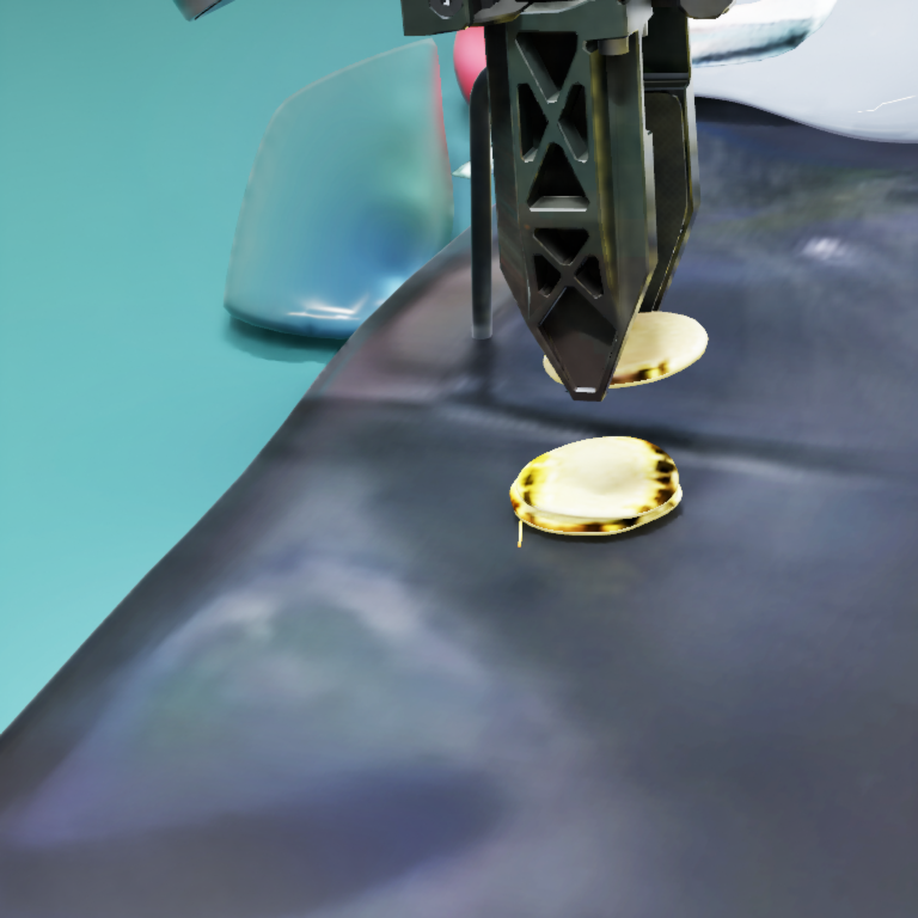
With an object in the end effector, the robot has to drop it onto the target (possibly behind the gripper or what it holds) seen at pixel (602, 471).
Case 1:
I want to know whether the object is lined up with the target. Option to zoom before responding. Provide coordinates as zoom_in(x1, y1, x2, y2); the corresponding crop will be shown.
zoom_in(468, 220, 918, 670)
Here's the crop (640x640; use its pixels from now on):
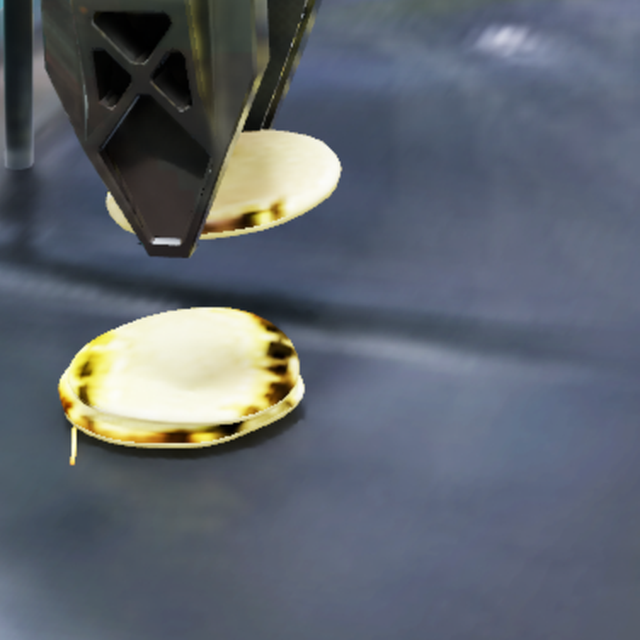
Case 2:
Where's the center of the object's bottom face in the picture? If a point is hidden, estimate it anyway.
[225, 195]
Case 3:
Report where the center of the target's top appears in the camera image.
[190, 357]
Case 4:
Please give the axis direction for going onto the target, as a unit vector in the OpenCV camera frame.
[0.07, 0.90, 0.44]
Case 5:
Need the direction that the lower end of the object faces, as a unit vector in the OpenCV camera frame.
[0.19, 0.89, 0.41]
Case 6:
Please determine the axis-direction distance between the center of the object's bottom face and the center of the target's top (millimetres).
25.5 mm
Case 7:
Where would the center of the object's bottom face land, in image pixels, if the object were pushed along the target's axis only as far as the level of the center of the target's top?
[233, 359]
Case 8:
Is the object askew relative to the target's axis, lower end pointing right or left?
Right
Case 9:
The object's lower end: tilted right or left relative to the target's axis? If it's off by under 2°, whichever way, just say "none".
Right
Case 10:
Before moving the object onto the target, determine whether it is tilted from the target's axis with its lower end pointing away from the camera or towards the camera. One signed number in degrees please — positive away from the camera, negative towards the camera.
-1
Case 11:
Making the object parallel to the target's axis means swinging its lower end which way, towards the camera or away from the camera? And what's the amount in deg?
Away, 1°
